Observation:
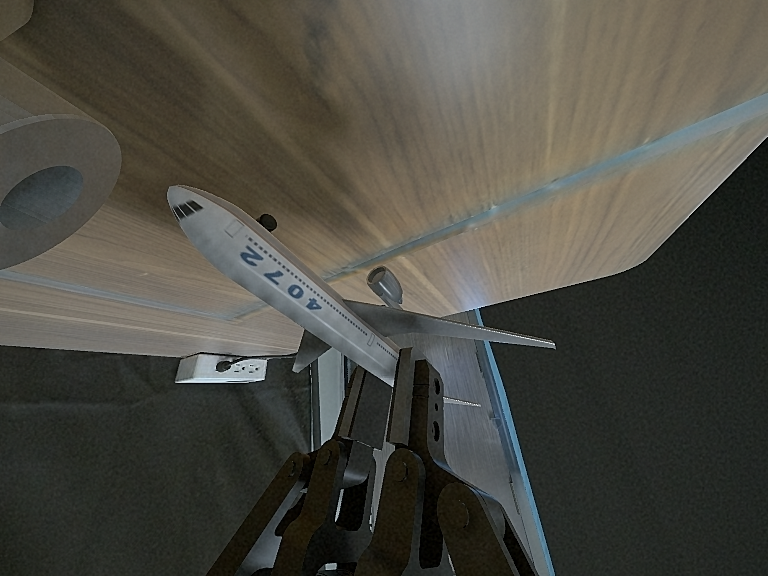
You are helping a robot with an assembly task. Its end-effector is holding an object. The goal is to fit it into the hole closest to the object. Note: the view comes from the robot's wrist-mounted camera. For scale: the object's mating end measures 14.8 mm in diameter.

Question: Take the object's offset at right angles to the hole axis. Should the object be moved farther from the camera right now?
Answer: Yes

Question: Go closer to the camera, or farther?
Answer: Farther.

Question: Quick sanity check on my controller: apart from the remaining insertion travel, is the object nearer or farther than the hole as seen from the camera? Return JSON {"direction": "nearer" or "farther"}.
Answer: {"direction": "nearer"}

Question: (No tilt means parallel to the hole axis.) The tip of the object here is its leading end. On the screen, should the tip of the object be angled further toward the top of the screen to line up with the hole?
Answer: No

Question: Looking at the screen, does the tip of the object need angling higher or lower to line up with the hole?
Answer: Lower

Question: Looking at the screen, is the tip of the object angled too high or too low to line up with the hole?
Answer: Too high

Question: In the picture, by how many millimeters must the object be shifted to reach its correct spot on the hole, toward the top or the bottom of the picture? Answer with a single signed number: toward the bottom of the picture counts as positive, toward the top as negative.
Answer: +15 mm

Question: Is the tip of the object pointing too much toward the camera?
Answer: Yes

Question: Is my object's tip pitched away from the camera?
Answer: No.

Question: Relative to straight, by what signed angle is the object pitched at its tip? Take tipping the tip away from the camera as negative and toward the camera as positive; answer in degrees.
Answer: +8°
